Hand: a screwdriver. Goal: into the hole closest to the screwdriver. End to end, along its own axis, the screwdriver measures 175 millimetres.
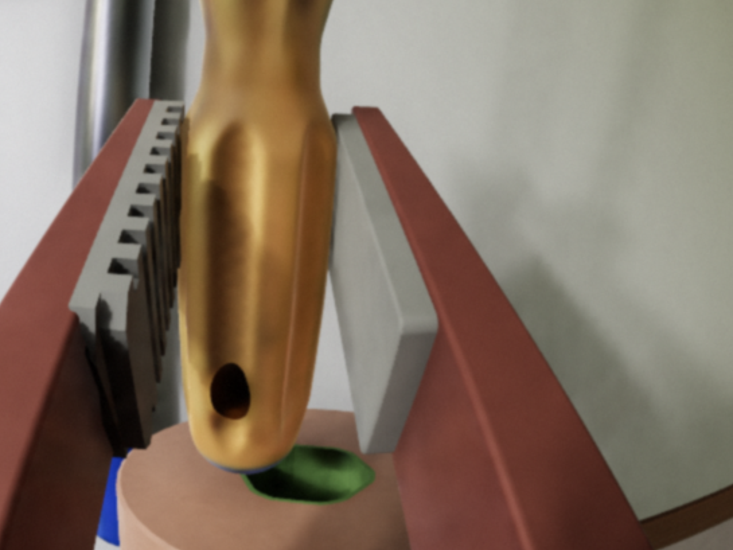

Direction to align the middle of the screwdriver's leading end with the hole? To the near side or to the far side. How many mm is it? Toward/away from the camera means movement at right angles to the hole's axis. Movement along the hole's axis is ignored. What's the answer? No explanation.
4 mm to the far side

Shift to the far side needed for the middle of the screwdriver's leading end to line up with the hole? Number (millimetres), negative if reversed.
4

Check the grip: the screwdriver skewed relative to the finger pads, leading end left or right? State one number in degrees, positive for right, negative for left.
-1

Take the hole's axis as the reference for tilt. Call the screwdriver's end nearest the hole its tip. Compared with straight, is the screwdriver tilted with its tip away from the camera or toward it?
It's tilted with its tip away from the camera.

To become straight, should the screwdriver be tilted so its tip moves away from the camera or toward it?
It should be tilted so its tip moves toward the camera.

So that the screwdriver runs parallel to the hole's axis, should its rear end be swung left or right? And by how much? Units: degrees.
2° left

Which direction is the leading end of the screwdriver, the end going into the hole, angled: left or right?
left
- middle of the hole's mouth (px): [305, 471]
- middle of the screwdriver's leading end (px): [243, 452]
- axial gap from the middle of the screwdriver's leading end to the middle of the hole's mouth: 5 mm
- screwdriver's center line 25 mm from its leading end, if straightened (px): [247, 310]
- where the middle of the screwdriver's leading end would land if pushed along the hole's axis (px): [242, 479]
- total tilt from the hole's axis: 17°
